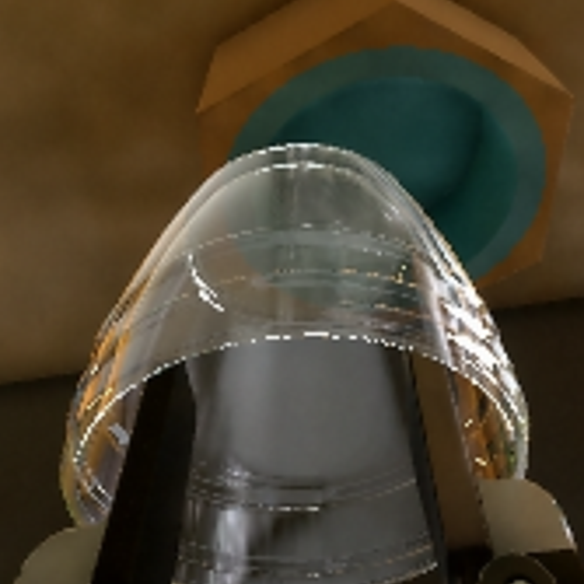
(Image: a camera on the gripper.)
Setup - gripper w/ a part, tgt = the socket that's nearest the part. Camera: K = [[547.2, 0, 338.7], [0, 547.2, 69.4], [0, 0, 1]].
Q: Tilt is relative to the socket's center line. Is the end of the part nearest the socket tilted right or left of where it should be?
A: right
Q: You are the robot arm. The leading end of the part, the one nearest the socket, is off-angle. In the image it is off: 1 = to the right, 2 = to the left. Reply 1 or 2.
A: 1
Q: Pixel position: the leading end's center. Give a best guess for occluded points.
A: (302, 236)
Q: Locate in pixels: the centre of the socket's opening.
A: (387, 196)
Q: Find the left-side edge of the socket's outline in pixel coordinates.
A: (255, 215)
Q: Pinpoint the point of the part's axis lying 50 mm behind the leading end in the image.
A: (300, 408)
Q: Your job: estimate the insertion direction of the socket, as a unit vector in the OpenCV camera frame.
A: [-0.08, -0.43, 0.90]
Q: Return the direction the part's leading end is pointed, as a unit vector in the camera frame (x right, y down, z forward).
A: [-0.05, -0.42, 0.90]
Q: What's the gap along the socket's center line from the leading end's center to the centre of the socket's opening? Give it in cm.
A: 1.2 cm
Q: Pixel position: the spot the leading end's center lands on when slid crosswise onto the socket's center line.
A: (393, 223)
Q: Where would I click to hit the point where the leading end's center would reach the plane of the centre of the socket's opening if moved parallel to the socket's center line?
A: (301, 208)
